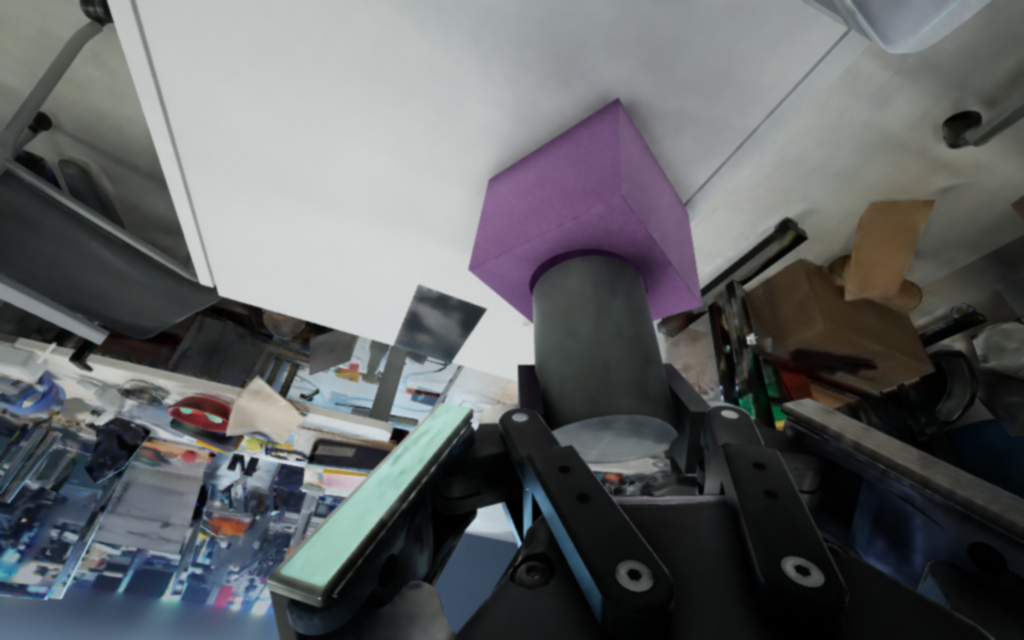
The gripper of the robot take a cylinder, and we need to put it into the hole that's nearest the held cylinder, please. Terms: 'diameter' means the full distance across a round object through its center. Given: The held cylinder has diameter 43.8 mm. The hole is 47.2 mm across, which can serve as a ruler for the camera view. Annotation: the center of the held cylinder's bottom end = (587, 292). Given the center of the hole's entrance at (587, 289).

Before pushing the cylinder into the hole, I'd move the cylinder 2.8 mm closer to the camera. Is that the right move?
No. That move goes the wrong way. Swing the cylinder's rear end 7 degrees left, pivoting on its leading end. Move the cylinder 2.8 mm farther from the camera. Then slide it straight in.
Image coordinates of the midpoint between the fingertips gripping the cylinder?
(593, 386)
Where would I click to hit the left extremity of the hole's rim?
(529, 289)
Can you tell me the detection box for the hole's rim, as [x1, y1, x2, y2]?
[529, 248, 648, 323]
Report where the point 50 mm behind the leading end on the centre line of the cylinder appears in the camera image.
(603, 407)
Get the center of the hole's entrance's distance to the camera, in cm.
18.8 cm
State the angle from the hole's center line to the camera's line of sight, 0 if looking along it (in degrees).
51 degrees
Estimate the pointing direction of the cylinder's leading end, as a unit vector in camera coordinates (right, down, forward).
[-0.01, -0.81, 0.58]
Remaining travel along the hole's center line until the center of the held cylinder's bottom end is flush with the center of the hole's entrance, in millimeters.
3.4 mm
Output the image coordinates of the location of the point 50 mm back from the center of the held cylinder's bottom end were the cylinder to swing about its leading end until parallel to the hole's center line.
(584, 407)
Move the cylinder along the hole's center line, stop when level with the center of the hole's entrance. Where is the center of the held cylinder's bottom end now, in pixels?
(587, 285)
